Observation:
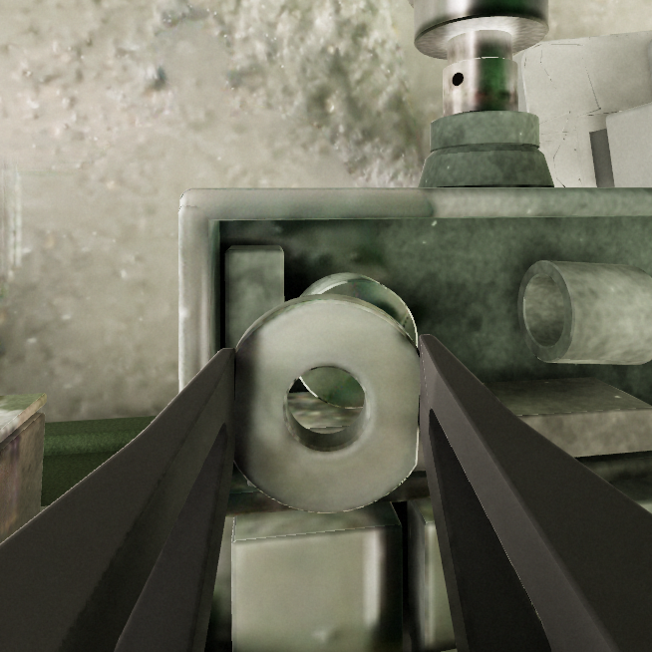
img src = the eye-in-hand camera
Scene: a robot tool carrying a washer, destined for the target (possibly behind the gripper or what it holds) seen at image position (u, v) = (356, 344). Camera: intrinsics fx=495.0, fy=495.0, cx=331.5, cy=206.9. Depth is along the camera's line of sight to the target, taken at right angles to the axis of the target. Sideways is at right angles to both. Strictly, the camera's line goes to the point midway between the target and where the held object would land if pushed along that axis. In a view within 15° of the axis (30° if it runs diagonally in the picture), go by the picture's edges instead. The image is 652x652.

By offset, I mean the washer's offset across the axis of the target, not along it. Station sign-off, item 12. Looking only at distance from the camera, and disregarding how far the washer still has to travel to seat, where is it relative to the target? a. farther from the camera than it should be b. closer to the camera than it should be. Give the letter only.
b

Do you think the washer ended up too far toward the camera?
Yes

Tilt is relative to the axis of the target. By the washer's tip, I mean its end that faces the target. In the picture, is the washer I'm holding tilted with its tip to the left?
No

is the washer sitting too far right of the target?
no

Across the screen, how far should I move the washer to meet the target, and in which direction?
13.0 mm to the right

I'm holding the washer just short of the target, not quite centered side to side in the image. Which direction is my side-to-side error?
Leftward.
